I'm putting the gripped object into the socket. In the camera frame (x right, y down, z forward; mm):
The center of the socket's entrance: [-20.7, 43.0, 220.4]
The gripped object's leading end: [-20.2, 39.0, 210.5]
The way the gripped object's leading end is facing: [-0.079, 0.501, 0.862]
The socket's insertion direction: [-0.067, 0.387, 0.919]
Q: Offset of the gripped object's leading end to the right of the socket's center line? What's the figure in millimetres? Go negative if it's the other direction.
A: -0.2
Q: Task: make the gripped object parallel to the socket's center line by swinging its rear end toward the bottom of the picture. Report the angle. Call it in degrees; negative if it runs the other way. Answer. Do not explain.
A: 7
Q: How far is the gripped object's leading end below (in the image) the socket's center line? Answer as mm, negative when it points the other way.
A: 0.2
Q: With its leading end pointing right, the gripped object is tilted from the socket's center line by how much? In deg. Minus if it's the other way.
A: -1
